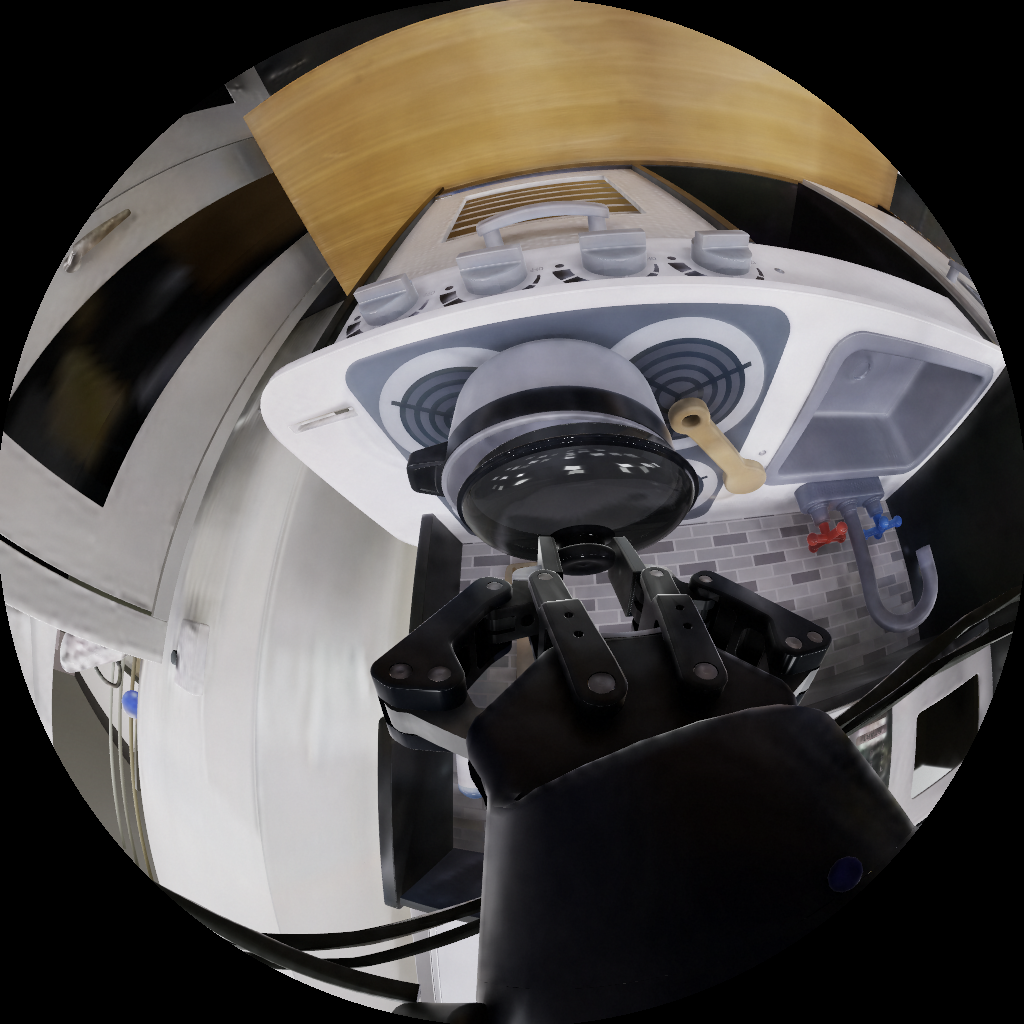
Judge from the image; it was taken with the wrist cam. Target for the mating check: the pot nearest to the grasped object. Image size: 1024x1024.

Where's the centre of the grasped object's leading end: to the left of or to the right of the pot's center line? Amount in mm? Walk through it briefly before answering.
Leading end at (577, 493), pot at (561, 494)
Gap along the axis ≈ 2.6 mm
Pushed straight in, it lands at (577, 489)
Its miss has a component of 16.5 px right
Scale that way ≈ 1.93 px/mm
Offset = 16.5 / 1.93 = 8.5 mm
Answer: 8.5 mm right
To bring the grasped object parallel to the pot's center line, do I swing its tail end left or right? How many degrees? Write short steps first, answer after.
Leading end at (577, 493)
30 mm back along its center line: (582, 549)
If it were straight, that would be at (581, 549)
The difference has a component of 0.4 px right
At about 2.11 px/mm, that's 0.4 / 2.11 = 0.2 mm
Its tail end leans asin(0.2 / 30) = 0° that way
Answer: 0°
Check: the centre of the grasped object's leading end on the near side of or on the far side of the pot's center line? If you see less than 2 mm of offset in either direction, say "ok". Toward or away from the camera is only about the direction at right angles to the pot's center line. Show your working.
Leading end at (577, 493), pot at (561, 494)
Gap along the axis ≈ 2.6 mm
Pushed straight in, it lands at (577, 489)
Its miss has a component of 4.7 px to the near side
Scale that way ≈ 0.95 px/mm
Offset = 4.7 / 0.95 = 4.9 mm
Answer: Near side
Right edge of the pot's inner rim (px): (670, 487)
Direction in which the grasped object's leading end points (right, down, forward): [0.01, -0.89, 0.45]
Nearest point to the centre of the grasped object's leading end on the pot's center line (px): (561, 499)
